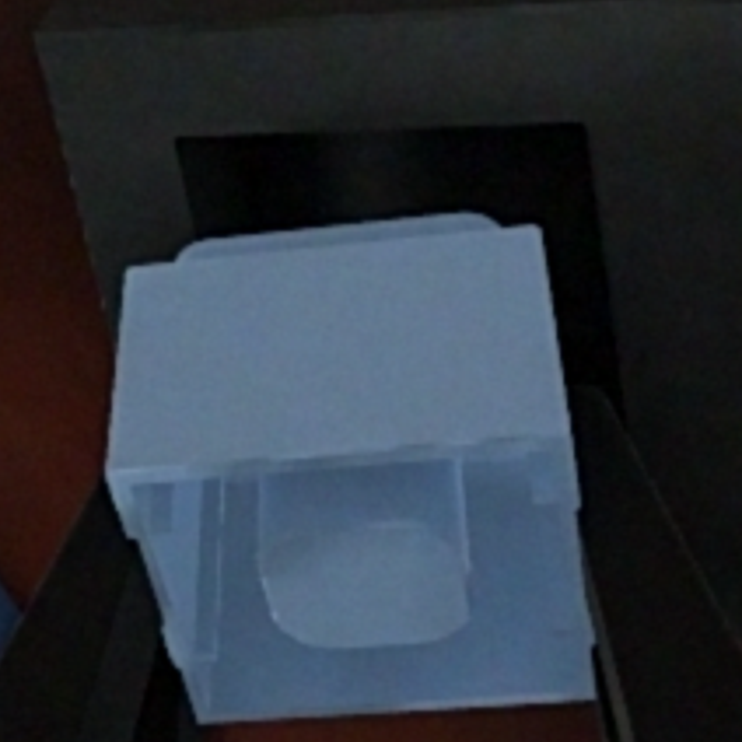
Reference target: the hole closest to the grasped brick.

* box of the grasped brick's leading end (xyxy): [167, 203, 534, 448]
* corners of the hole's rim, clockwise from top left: (172, 137), (585, 122), (632, 468), (247, 458)
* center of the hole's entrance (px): (403, 303)
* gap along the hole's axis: 4.6 mm
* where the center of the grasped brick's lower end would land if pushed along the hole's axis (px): (366, 300)
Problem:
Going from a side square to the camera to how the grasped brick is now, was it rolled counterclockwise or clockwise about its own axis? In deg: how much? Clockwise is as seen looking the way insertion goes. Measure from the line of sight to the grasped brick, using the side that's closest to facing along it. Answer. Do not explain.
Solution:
counterclockwise, 7 deg
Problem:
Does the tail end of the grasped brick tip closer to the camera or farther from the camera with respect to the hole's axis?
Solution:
farther
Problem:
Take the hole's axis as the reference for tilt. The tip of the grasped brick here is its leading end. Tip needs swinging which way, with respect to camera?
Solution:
Away from the camera.
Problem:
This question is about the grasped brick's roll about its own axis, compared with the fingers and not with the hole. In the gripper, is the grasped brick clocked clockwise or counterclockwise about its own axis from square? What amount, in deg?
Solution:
counterclockwise, 1 deg
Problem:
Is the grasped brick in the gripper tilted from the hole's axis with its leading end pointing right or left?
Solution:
left
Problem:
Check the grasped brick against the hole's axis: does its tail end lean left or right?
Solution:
right
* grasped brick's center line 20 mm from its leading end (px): (364, 543)
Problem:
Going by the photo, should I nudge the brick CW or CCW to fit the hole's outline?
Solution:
Nudge it 2° CCW.
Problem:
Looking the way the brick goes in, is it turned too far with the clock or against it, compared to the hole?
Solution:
With it
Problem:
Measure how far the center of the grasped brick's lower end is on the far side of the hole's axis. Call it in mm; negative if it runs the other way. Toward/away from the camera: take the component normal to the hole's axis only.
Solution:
0.9
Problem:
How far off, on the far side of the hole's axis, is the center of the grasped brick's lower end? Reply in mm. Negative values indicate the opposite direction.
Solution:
0.9
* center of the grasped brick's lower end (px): (357, 333)
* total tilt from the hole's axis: 16 deg
